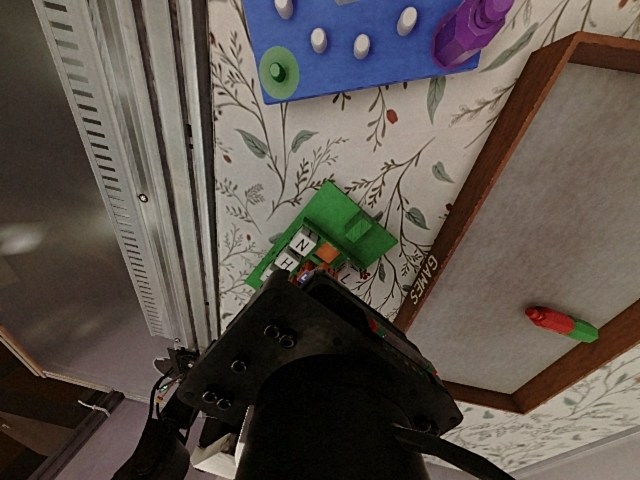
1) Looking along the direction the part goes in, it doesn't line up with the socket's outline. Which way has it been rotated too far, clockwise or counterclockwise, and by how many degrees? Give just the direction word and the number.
clockwise 7
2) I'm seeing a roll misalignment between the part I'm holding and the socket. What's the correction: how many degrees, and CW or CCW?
7° CCW
